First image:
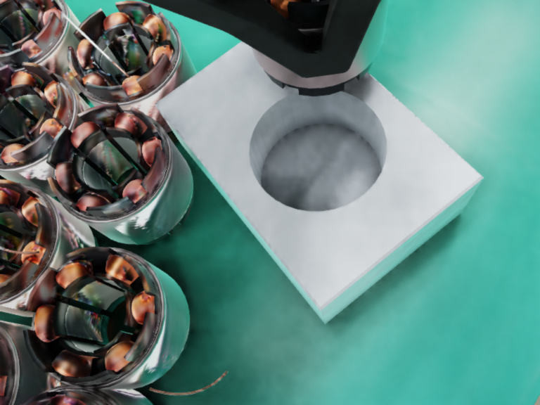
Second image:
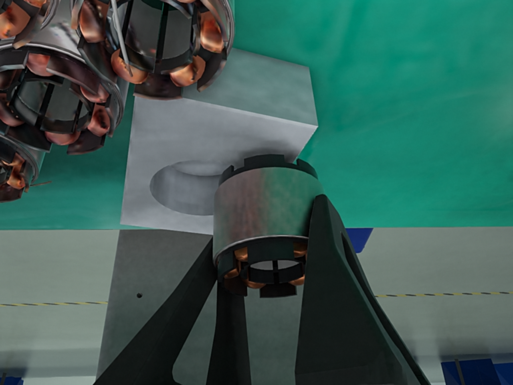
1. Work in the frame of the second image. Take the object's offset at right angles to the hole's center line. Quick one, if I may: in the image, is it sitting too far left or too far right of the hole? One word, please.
right
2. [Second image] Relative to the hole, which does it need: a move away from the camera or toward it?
away
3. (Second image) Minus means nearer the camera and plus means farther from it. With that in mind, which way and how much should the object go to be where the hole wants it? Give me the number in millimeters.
+18.8 mm
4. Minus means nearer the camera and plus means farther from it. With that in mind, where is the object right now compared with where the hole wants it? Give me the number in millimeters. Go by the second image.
-18.8 mm
